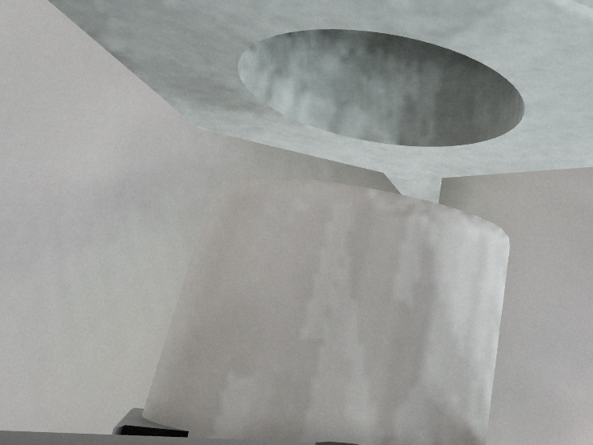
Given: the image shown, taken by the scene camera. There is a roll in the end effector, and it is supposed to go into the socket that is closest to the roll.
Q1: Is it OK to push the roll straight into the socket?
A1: No. Tilt the roll's back end 2.0° to the right and 3.4° nearer to the camera, pivoting on its leading end. Then guide it straight in.
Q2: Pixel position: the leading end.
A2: (367, 212)
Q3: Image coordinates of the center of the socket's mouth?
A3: (384, 99)
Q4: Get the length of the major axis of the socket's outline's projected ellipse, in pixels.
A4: 289
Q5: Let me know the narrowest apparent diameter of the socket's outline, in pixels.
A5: 108
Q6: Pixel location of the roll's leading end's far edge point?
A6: (363, 230)
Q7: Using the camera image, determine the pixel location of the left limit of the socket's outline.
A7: (239, 75)
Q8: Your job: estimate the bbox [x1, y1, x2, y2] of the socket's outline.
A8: [238, 29, 524, 146]
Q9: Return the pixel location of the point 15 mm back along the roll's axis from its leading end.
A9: (342, 327)
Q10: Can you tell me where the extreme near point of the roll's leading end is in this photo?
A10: (371, 185)
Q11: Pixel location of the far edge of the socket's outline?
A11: (376, 142)
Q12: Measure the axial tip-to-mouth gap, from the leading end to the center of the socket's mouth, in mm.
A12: 17.1
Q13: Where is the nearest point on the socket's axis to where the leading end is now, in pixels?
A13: (364, 212)
